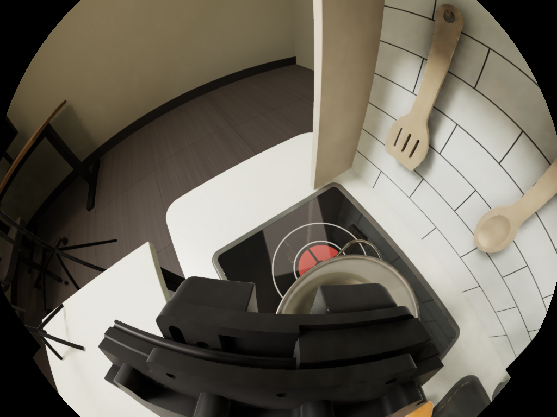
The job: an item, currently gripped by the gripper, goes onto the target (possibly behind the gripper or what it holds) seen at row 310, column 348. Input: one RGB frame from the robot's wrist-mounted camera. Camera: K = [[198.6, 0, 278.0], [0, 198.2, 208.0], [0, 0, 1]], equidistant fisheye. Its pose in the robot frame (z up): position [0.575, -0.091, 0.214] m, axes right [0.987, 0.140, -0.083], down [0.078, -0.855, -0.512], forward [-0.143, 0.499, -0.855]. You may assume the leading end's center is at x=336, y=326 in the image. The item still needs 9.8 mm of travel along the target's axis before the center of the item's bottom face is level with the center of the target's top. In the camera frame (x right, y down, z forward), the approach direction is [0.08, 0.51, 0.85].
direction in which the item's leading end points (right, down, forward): [0.00, 0.47, 0.88]
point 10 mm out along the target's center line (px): x=350, y=309
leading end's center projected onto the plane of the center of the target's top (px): x=334, y=325

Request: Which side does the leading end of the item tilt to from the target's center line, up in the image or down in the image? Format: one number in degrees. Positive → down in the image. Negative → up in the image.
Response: -3

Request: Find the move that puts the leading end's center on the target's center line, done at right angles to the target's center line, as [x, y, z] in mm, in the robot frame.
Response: [13.0, 17.4, 0.0]

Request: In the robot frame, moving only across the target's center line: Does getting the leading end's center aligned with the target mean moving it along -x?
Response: no

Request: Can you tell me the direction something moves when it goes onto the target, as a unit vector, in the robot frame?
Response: [0.00, 0.00, -1.00]

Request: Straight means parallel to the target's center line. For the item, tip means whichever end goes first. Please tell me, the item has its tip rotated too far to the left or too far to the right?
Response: Too far to the left.

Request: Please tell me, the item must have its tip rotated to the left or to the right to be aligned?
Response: To the right.

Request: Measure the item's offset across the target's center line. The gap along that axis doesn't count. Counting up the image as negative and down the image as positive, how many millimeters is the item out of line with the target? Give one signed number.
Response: +15.4 mm

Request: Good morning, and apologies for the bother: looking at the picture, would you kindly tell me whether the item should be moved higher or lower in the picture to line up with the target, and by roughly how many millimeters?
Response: Higher, by 15.4 mm

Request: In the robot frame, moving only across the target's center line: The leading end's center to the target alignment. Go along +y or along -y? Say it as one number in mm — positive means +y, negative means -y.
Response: 17.4
